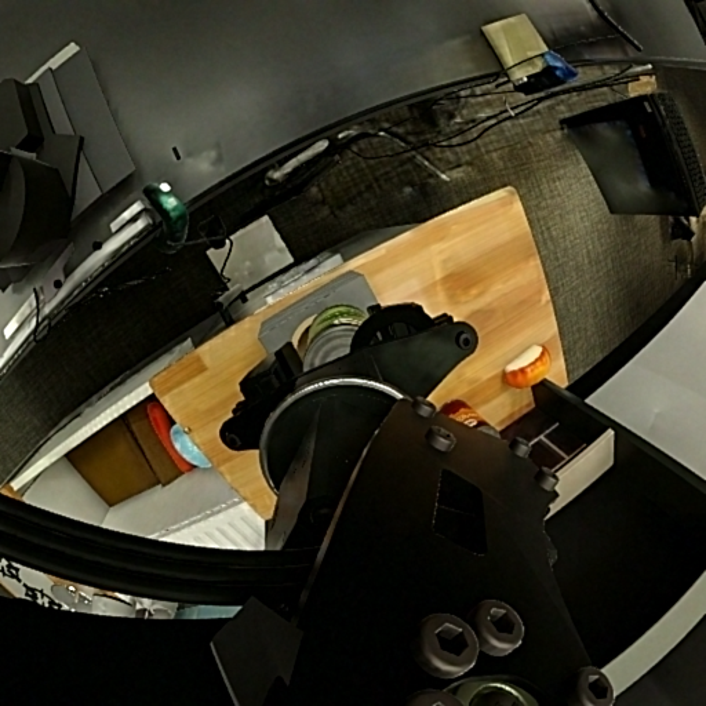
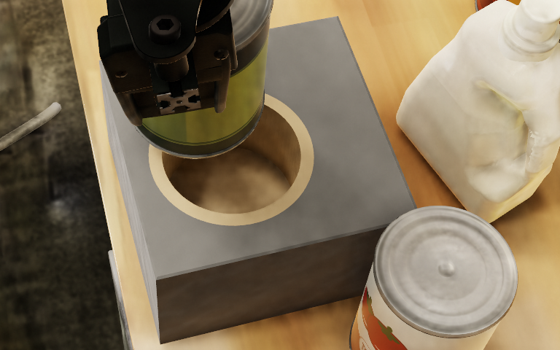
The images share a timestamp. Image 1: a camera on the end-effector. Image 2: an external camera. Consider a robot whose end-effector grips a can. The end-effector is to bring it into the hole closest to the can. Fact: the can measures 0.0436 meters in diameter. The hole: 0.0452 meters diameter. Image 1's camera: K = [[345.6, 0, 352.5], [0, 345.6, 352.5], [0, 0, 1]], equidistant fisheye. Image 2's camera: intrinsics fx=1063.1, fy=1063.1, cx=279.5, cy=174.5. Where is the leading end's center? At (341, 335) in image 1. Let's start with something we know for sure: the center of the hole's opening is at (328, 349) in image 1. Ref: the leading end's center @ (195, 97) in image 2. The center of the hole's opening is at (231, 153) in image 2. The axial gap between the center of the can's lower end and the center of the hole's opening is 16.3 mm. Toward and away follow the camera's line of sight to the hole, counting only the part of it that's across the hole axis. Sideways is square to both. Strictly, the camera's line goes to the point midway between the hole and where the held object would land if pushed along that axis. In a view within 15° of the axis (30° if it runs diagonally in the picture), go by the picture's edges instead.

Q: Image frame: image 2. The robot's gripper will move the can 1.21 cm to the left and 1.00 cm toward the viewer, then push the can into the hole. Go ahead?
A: No. That move goes the wrong way. Tilt the can's tail end 7 degrees away from the viewer, pivoting on its leading end. Shift the can 1.21 cm to the right and 1.00 cm toward the viewer. Then push it straight in.
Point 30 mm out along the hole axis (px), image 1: (334, 363)
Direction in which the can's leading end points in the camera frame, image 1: [-0.07, -0.32, 0.94]
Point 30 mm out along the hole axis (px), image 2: (234, 99)
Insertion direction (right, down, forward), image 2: [-0.07, 0.53, 0.85]
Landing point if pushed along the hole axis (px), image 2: (195, 126)
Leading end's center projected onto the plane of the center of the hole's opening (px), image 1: (337, 329)
